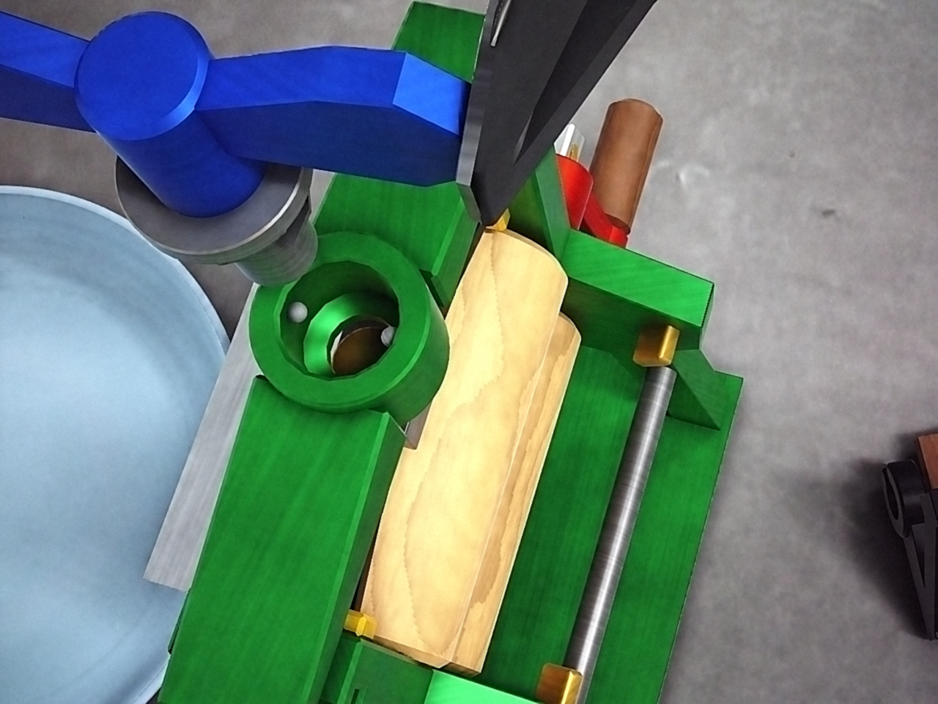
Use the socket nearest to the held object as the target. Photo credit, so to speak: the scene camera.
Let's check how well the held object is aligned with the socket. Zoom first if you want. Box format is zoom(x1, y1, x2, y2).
zoom(50, 20, 440, 410)
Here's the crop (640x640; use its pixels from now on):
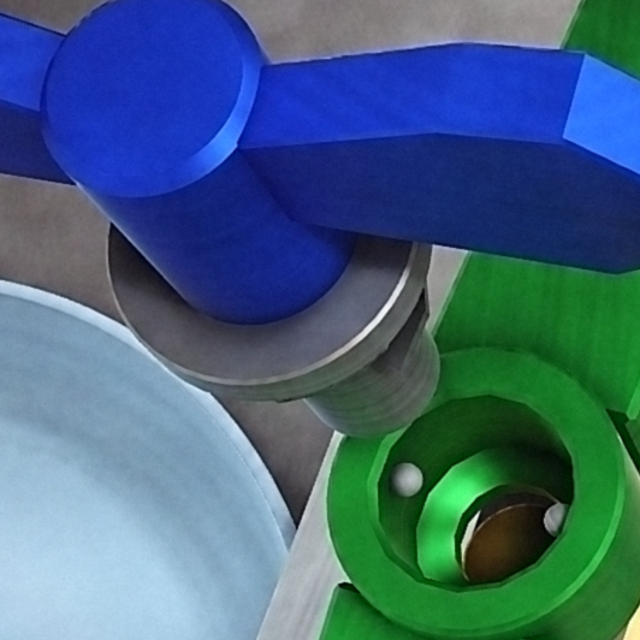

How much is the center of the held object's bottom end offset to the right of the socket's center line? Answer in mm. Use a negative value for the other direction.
-2.4

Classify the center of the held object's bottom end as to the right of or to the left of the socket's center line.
left

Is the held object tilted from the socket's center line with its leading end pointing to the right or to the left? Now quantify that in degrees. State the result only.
left, 0.6°

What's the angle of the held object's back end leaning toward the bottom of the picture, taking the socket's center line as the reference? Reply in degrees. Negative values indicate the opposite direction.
1.2

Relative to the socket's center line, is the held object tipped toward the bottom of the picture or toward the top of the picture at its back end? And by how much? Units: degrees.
down, 1.2°

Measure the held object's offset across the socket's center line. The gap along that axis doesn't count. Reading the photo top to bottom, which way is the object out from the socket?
Toward the top

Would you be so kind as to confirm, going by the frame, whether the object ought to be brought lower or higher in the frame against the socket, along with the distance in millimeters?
Lower, 1.6 mm

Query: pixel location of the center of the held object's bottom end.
(377, 378)

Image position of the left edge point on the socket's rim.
(373, 492)

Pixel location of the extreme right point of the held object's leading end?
(444, 374)

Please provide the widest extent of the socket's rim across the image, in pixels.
207 px

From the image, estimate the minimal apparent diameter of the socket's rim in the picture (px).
186 px

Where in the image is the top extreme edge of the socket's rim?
(476, 390)

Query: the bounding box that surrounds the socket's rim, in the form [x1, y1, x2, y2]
[374, 390, 574, 586]

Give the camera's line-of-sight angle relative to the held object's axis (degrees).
26.8°

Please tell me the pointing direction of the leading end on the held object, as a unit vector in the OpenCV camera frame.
[0.14, 0.28, 0.95]

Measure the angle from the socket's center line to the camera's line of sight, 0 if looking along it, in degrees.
24.2°

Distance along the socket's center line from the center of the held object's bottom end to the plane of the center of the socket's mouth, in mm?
24.5 mm

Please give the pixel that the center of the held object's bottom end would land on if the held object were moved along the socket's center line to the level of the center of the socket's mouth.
(450, 473)
